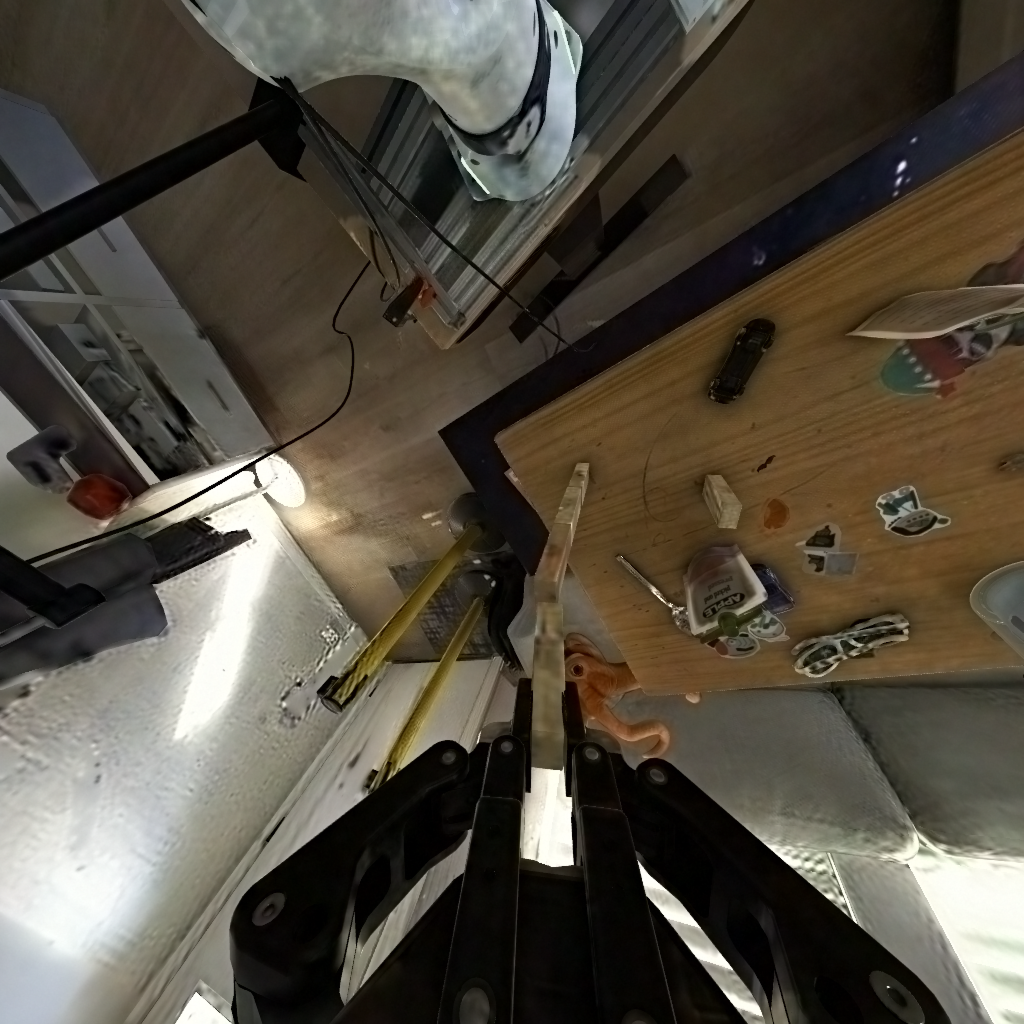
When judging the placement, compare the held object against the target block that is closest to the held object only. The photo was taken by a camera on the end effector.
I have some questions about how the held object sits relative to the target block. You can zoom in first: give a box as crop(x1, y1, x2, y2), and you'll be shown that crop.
crop(400, 470, 650, 720)
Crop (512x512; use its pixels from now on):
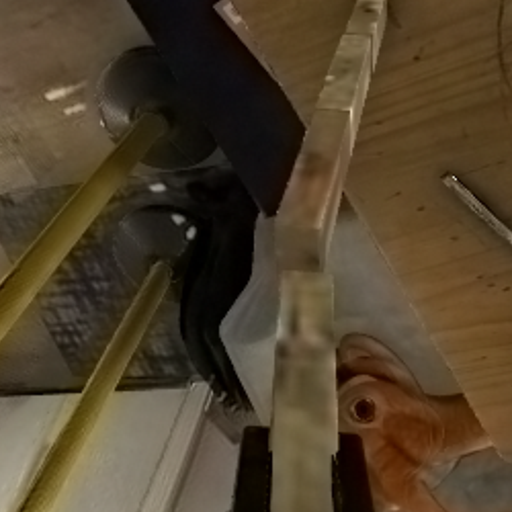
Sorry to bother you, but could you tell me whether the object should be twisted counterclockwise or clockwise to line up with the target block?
Counterclockwise
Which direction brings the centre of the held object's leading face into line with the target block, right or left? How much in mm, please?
Left, 6.1 mm
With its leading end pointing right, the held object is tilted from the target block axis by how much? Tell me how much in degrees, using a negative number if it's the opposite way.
-9
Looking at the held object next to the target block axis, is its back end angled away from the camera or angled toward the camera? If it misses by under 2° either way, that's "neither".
Toward
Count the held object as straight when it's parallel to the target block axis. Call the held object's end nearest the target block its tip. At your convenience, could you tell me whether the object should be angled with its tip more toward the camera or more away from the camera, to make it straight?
Toward
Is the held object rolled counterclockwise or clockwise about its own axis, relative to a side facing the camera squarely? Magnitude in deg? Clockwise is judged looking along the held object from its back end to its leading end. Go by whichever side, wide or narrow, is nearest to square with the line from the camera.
Clockwise, 2°
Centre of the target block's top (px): [297, 256]
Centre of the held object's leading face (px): [304, 304]
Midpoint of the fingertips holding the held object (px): [300, 470]
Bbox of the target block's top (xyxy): [272, 222, 320, 288]
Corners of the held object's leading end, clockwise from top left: [280, 268], [332, 272], [327, 337], [277, 333]
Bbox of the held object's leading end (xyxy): [277, 268, 332, 337]
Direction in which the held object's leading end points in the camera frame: [0.11, -0.41, 0.91]
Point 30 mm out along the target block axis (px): [276, 326]
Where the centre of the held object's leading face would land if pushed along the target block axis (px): [315, 260]
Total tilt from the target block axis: 11°
